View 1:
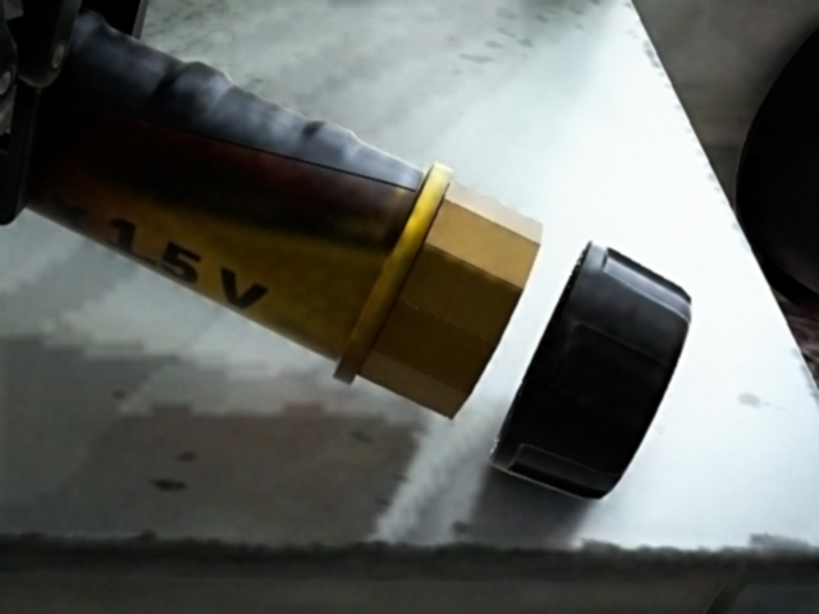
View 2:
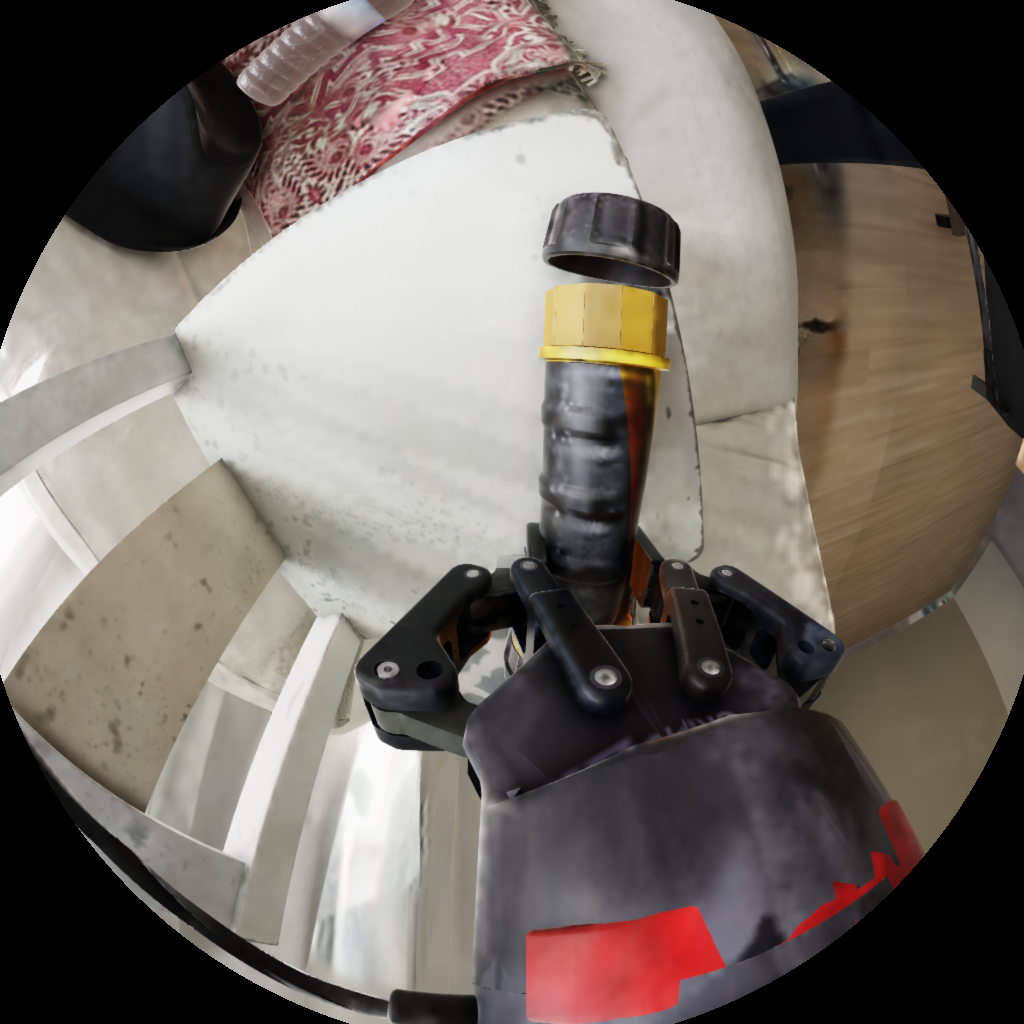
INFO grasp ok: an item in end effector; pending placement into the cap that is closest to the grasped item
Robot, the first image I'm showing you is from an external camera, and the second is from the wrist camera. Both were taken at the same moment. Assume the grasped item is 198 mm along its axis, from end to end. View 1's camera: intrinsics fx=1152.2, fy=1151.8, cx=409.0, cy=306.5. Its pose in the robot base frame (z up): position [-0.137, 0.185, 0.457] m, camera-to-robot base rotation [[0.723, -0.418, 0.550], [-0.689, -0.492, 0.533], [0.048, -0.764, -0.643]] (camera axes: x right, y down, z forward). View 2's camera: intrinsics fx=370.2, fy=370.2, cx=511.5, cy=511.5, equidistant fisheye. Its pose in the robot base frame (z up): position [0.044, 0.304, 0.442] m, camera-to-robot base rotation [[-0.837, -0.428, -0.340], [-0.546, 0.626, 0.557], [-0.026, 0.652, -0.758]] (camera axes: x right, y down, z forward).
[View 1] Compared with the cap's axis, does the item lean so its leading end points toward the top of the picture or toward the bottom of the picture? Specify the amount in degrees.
down, 1°
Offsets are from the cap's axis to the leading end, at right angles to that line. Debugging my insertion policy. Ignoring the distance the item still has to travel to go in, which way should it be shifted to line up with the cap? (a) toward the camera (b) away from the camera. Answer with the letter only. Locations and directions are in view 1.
b
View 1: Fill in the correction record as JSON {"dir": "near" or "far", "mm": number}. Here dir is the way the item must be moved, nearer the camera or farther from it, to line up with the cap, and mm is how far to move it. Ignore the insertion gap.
{"dir": "far", "mm": 2}
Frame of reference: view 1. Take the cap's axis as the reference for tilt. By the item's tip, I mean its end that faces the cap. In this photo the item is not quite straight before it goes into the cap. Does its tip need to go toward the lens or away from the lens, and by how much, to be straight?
Toward the lens, 8°
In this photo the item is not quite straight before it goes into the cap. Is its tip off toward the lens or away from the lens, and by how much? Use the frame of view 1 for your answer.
Away from the lens, 8°
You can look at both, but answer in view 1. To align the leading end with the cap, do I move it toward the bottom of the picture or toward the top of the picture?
down
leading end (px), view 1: (494, 322)
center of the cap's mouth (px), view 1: (538, 350)
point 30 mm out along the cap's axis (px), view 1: (409, 292)
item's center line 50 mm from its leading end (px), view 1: (279, 220)
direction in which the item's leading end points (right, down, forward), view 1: [0.90, 0.43, 0.05]
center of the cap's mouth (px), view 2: (609, 271)
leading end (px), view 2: (607, 297)
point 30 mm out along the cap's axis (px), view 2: (597, 344)
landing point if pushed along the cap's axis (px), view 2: (611, 270)
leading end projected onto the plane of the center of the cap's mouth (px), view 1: (541, 343)
